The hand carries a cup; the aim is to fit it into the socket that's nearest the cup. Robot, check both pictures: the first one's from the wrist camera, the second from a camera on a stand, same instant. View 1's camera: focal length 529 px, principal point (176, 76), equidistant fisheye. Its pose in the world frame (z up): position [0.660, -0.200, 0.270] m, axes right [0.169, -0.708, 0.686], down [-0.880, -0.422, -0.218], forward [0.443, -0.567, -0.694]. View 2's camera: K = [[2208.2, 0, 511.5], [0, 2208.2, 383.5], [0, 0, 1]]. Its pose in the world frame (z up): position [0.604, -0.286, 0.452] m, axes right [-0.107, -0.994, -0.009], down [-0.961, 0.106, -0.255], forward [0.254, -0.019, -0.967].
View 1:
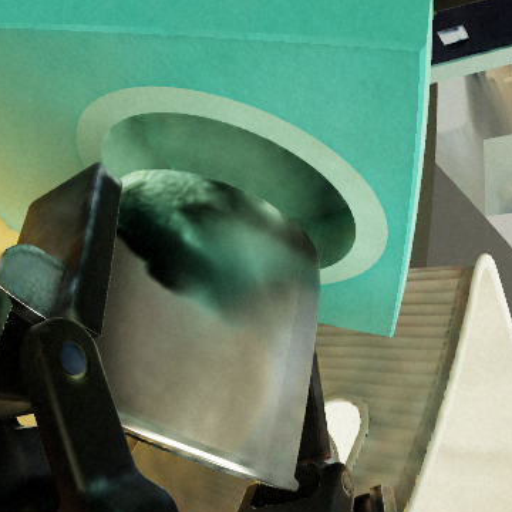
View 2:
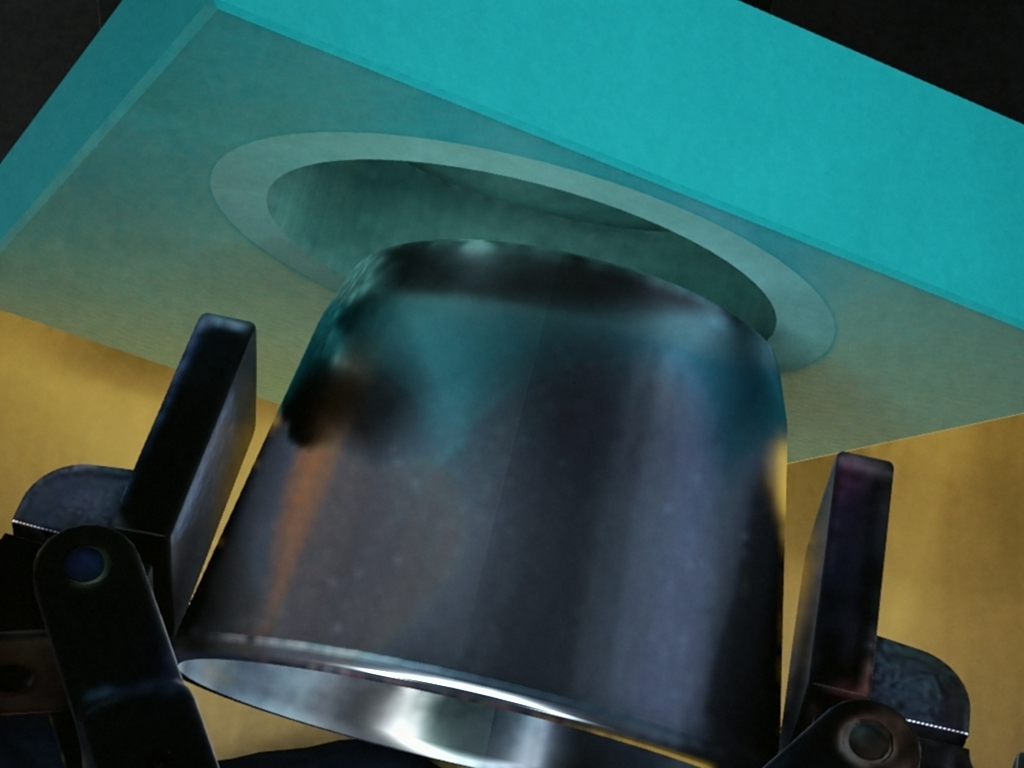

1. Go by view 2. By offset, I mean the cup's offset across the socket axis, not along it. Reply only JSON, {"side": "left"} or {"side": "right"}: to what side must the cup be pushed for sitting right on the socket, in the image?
{"side": "left"}
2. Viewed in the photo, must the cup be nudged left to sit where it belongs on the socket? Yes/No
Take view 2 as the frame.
Yes
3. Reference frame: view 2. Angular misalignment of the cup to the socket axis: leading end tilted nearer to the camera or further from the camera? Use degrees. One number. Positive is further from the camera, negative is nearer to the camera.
1
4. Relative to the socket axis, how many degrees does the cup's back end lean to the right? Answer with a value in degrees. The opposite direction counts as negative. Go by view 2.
1
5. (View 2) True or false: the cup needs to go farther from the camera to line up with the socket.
False
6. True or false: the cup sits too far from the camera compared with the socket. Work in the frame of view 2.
True
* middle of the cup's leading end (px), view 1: (213, 231)
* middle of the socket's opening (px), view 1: (222, 206)
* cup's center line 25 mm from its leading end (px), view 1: (176, 317)
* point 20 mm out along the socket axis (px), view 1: (190, 275)
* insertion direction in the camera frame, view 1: [0.40, -0.68, 0.61]
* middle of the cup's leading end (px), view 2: (565, 317)
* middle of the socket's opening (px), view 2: (519, 268)
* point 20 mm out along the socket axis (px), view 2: (480, 415)
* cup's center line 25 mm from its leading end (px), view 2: (523, 499)
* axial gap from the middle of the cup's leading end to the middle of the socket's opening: 3 mm
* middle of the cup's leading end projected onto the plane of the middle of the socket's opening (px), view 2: (571, 296)
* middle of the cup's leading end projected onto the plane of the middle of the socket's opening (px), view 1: (217, 222)
